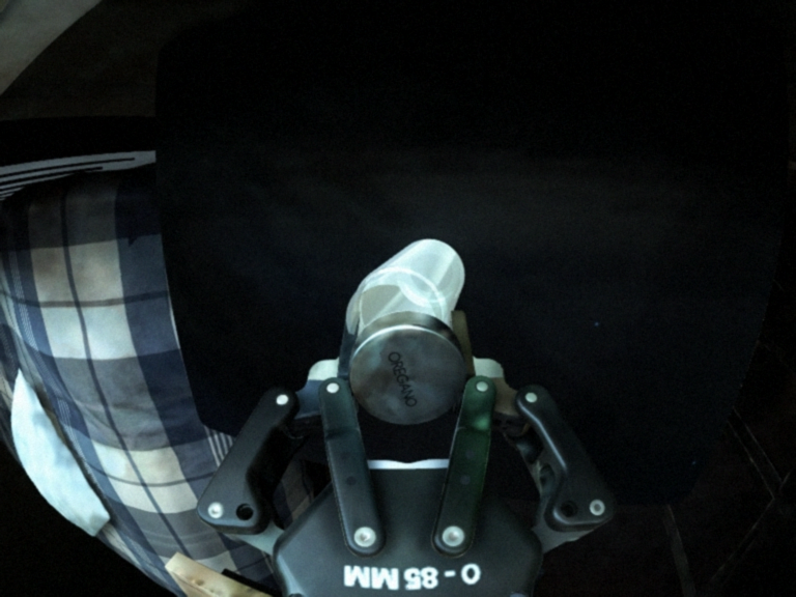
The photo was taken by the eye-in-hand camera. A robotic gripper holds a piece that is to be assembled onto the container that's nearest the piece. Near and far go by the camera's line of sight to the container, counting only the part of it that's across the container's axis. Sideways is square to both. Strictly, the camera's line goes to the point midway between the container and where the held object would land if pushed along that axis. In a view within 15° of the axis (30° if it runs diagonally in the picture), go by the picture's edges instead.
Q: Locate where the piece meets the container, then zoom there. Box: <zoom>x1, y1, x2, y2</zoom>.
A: <zoom>330, 230, 550, 450</zoom>
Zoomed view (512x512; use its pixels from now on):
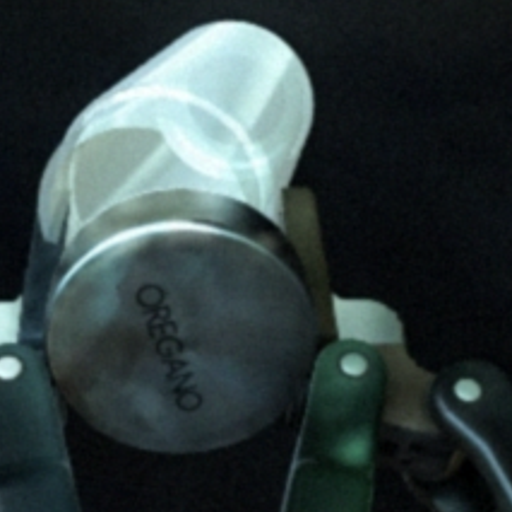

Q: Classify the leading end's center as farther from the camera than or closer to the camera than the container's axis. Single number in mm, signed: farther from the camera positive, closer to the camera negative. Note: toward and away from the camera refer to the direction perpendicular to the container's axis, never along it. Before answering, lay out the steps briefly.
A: Leading end at (179, 305), container at (140, 221)
Gap along the axis ≈ 6.1 mm
Pushed straight on, it lands at (187, 289)
Its miss has a component of 31.8 px farther from the camera
Scale that way ≈ 5.02 px/mm
Offset = 31.8 / 5.02 = 6.3 mm
Answer: 6.3

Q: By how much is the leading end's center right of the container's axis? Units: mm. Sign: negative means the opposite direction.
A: 13.2

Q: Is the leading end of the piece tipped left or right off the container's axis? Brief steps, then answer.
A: Leading end at (179, 305)
10 mm back along its center line: (180, 337)
If it were straight, that would be at (164, 333)
The difference has a component of 15.8 px right
At about 6.23 px/mm, that's 15.8 / 6.23 = 2.5 mm
Its rear end leans asin(2.5 / 10) = 14° that way, so its leading end points left
Answer: left
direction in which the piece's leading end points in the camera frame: [0.00, -0.37, 0.93]
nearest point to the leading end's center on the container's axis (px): (129, 235)
